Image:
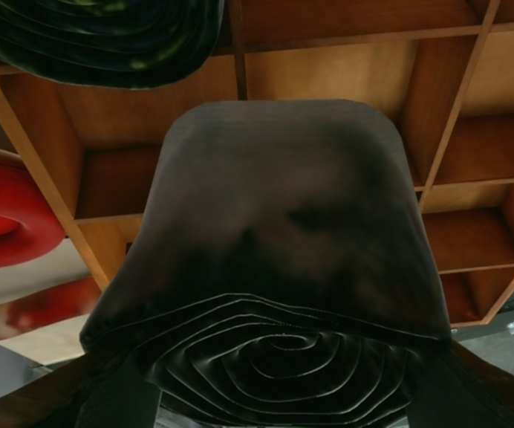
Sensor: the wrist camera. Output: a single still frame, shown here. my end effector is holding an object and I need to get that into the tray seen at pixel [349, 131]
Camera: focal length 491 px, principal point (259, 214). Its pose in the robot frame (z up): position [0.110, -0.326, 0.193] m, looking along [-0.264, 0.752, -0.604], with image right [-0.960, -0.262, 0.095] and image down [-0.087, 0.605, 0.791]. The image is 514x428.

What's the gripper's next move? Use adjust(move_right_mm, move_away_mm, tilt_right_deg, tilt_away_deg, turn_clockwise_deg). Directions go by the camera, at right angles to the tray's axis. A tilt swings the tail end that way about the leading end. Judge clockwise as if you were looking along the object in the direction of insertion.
adjust(30.7, 11.1, 6, 7, 0)

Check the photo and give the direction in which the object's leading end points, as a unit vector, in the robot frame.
[-0.15, 0.05, -0.99]

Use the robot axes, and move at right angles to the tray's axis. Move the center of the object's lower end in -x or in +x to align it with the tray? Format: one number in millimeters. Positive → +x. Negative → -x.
-32.2

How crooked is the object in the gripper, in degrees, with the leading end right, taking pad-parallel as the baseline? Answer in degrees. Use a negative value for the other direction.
0

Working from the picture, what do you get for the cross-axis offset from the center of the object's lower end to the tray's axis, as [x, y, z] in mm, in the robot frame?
[-32.2, -5.4, 0.0]

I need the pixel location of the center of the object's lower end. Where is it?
(280, 194)

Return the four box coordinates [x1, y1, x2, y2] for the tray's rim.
[243, 32, 479, 203]

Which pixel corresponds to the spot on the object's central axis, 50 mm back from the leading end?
(279, 318)

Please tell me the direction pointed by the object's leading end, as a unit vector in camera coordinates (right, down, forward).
[0.03, -0.74, 0.67]

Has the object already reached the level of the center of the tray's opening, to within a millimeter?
no

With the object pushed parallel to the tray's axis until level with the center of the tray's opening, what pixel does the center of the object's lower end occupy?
(270, 130)

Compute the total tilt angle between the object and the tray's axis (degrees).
9 degrees
